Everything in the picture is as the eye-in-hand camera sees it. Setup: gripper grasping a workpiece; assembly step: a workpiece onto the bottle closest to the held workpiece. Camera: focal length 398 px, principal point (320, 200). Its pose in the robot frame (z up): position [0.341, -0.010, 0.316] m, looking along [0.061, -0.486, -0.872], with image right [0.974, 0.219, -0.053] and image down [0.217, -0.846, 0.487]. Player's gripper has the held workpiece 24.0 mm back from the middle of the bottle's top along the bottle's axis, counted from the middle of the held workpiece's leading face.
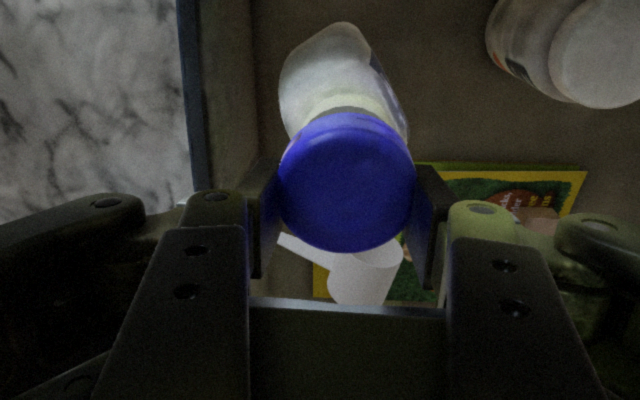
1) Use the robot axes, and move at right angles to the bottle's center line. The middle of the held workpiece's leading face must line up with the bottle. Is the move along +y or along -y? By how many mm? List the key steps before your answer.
Move right ≈ 0.1 mm, along [0.97, 0.26, 0.00]
Move to the far side ≈ 3.7 mm, along [0.26, -0.97, 0.00]
y: 0.1 × 0.26 + 3.7 × -0.97 = -3.6 mm
Answer: -y, 3.6 mm
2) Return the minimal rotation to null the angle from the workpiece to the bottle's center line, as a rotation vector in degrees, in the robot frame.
[-1, 0, 0]
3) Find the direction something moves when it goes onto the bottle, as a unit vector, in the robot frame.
[0.00, 0.00, -1.00]
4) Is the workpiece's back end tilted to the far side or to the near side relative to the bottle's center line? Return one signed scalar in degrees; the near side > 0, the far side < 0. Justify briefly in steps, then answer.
If it were straight, the workpiece would be seen about 25° from end-on
It's seen about 26° from end-on
Its back end leans 26 - 25 = 1° to the far side, so its leading end points to the near side
Answer: -1
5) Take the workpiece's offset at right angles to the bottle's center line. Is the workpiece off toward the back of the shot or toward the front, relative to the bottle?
Toward the front
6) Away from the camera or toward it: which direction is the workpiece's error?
Toward the camera.
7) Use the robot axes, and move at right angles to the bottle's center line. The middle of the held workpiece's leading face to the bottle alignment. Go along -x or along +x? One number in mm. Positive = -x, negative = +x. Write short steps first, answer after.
Move right ≈ 0.1 mm, along [0.97, 0.26, 0.00]
Move to the far side ≈ 3.7 mm, along [0.26, -0.97, 0.00]
x: 0.1 × 0.97 + 3.7 × 0.26 = 1.1 mm
Answer: -1.1
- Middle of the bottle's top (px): (346, 154)
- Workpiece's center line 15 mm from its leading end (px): (346, 197)
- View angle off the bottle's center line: 23 deg
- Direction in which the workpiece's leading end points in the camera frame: [0.05, -0.50, 0.87]
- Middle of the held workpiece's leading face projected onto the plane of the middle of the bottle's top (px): (345, 144)
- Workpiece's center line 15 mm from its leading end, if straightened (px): (346, 196)
